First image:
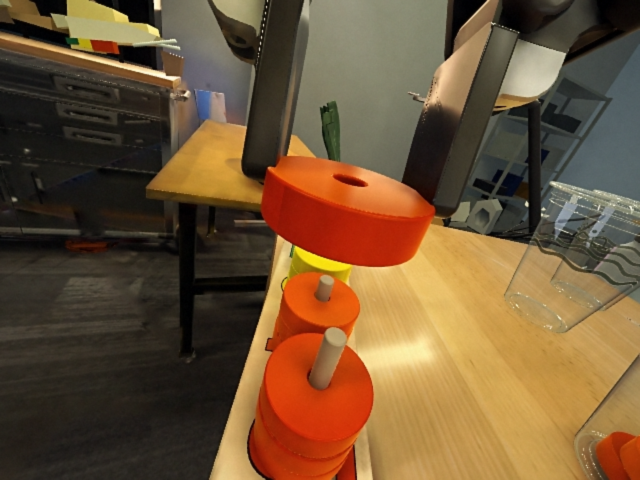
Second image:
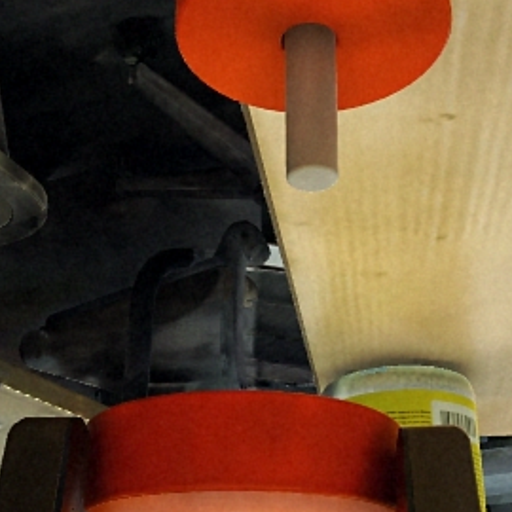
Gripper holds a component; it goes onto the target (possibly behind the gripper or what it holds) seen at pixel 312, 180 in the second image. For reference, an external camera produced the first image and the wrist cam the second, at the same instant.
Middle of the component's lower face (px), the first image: [339, 222]
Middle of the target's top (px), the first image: [336, 335]
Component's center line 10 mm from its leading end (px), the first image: [351, 181]
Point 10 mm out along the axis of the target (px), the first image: [346, 310]
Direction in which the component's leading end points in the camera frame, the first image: [-0.23, 0.86, 0.46]
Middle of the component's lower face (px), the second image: [243, 433]
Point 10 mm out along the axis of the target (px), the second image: [313, 252]
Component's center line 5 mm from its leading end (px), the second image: [243, 475]
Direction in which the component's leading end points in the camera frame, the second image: [0.01, -0.96, 0.29]
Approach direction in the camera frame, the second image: [0.00, -0.96, 0.28]
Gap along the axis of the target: 34.0 mm
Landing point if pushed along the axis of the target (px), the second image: [245, 173]
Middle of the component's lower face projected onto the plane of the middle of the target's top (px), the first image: [308, 323]
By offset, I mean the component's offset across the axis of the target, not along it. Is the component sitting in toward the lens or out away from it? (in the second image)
in
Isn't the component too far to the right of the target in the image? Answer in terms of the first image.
No
